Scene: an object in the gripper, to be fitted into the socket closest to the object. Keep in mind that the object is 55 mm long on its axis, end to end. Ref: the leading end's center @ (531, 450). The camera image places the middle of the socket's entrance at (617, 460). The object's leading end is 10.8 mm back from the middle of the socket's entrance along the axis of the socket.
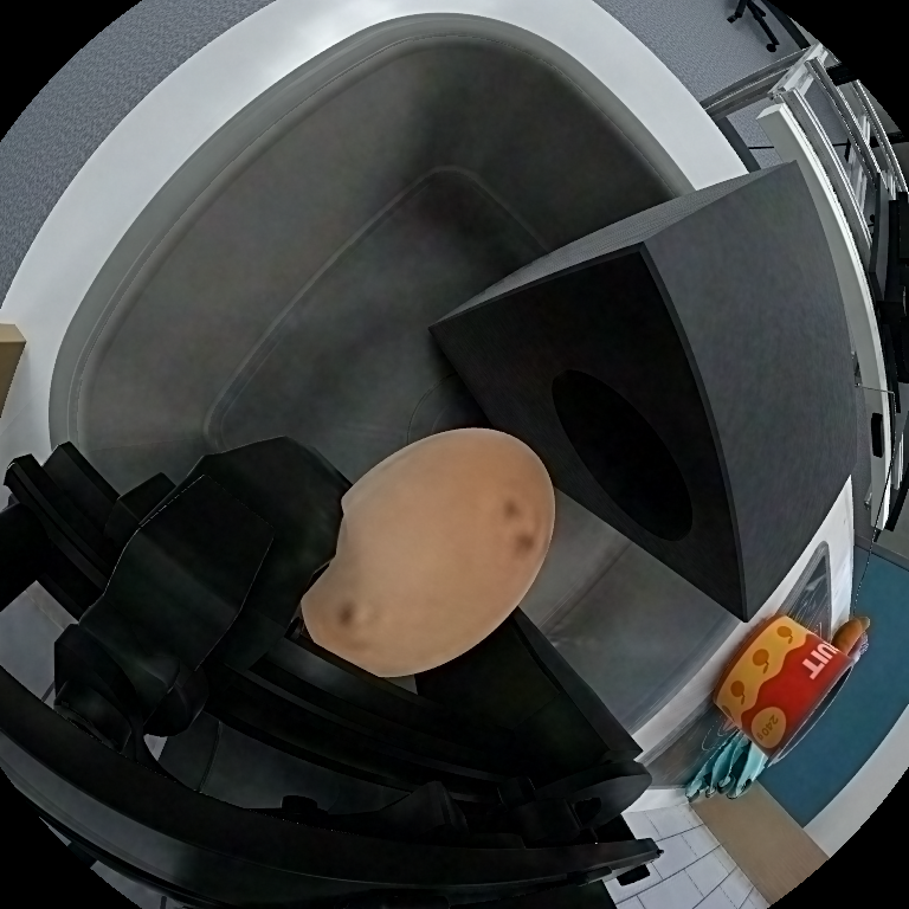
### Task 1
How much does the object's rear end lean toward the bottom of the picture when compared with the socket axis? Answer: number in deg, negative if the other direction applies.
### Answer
8
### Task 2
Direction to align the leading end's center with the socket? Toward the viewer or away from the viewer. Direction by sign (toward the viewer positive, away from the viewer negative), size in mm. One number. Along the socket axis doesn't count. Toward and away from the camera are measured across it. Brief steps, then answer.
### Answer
Leading end at (531, 450), socket at (617, 460)
Gap along the axis ≈ 10.8 mm
Pushed straight in, it lands at (576, 415)
Its miss has a component of 4.5 px away from the viewer
Scale that way ≈ 1.95 px/mm
Offset = 4.5 / 1.95 = 2.3 mm
Final answer: 2.3
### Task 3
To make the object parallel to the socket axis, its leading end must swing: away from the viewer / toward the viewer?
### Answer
away
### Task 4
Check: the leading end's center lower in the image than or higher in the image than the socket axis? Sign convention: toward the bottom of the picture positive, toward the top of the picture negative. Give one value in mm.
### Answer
-11.2
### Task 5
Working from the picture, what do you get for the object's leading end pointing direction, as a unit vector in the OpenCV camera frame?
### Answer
[0.70, -0.72, 0.00]
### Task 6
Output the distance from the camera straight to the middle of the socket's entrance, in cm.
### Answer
6.9 cm
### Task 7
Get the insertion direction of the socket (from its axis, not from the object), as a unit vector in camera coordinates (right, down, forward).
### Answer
[0.80, -0.60, 0.04]
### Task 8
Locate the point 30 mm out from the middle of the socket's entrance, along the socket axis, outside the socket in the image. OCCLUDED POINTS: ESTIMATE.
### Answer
(483, 567)
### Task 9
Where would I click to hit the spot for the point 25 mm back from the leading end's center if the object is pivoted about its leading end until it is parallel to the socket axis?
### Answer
(419, 534)
